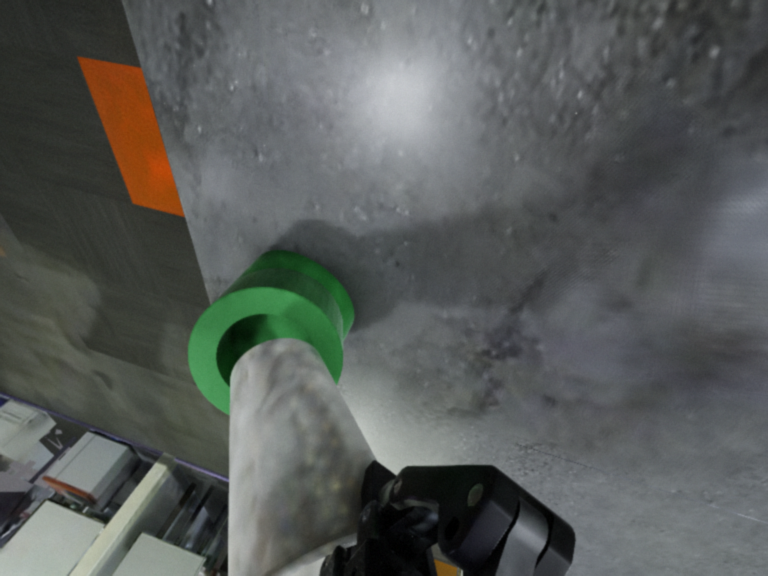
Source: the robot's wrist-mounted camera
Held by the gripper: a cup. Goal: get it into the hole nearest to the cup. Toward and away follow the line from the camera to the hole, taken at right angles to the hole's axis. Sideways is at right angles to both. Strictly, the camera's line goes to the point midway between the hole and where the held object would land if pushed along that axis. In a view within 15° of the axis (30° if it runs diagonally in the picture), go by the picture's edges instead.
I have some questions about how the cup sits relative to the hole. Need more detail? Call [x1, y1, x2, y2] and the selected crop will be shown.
[30, 156, 450, 576]
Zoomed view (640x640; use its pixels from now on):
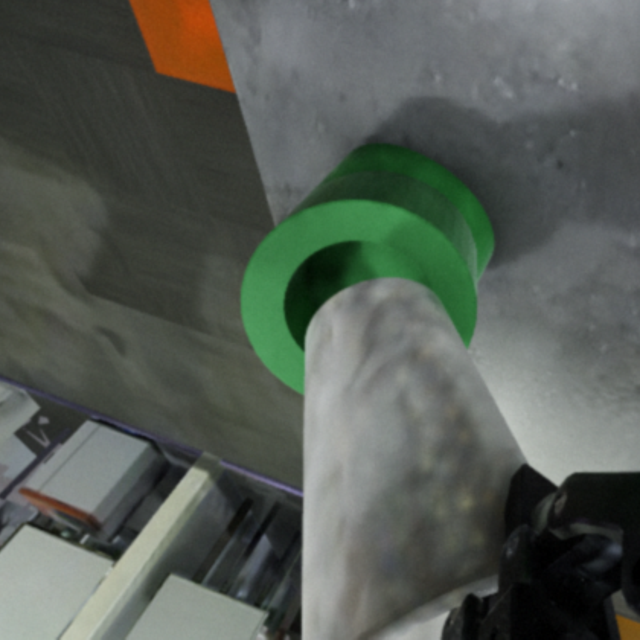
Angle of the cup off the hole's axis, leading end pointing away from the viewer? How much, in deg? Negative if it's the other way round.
-8
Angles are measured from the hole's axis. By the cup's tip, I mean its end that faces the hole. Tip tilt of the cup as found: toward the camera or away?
As found, the tip is tilted 8° toward the camera.
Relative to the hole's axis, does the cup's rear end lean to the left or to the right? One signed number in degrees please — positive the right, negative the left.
22
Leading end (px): (377,329)
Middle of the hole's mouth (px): (361,310)
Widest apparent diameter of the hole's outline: 153 px
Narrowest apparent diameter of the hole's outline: 134 px
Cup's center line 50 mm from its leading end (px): (398,410)
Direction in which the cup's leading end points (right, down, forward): [-0.39, -0.51, 0.77]
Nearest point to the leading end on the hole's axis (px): (354,327)
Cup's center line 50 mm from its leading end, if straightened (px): (356,390)
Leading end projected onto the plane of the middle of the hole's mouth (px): (383,312)
